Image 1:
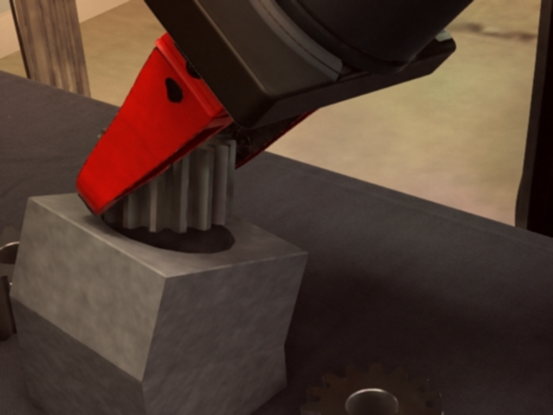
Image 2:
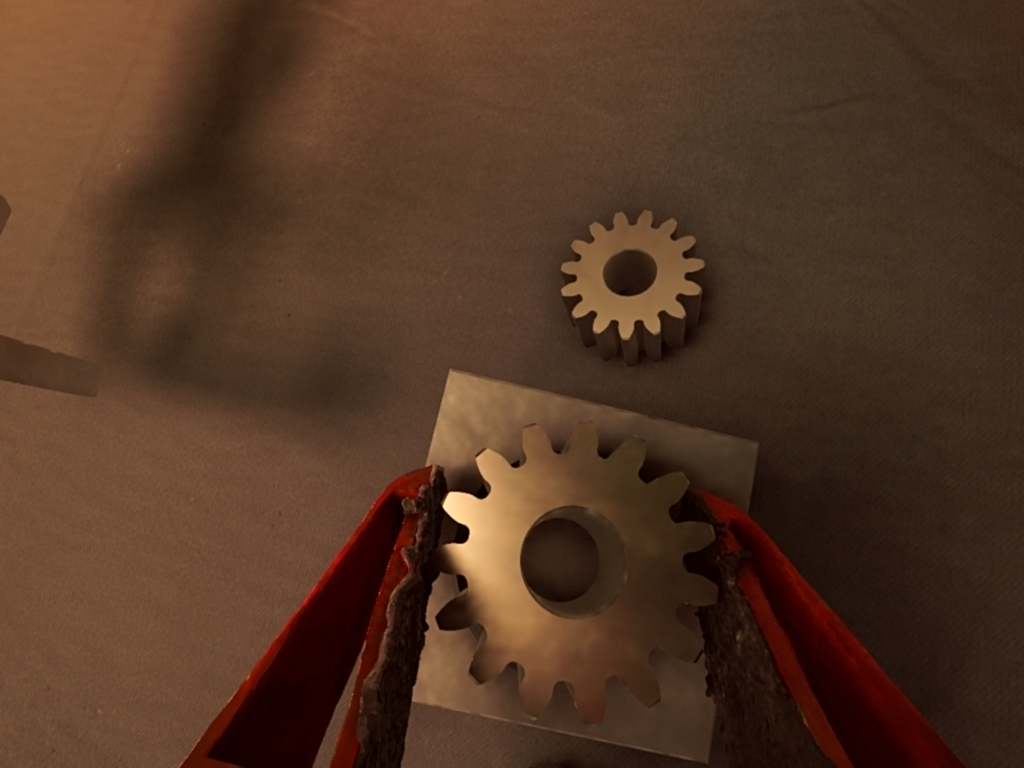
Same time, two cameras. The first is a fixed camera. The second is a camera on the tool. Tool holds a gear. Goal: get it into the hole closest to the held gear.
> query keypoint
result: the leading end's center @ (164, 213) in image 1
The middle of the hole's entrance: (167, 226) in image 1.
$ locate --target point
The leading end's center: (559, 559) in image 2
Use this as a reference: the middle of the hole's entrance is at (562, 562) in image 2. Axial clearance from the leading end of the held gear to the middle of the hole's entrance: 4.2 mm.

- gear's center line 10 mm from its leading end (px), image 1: (165, 182)
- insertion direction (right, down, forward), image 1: [-0.24, 0.93, 0.29]
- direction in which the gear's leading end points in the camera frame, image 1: [-0.06, 0.96, 0.28]
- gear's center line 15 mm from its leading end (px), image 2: (567, 560)
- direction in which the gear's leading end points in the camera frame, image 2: [-0.01, 0.30, 0.96]
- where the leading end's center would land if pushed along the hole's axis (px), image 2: (555, 555)
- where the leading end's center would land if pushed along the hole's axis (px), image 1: (161, 225)
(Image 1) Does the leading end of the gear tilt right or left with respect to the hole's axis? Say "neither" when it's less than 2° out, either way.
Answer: right
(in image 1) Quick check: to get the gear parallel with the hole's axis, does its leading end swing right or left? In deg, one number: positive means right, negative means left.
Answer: -10
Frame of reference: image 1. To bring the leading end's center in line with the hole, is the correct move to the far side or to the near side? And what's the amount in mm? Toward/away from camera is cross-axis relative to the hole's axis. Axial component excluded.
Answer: 0 mm
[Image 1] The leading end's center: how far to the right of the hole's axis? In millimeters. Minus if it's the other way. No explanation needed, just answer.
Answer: -2
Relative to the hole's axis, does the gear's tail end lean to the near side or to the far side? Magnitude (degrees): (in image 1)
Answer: 1° to the far side
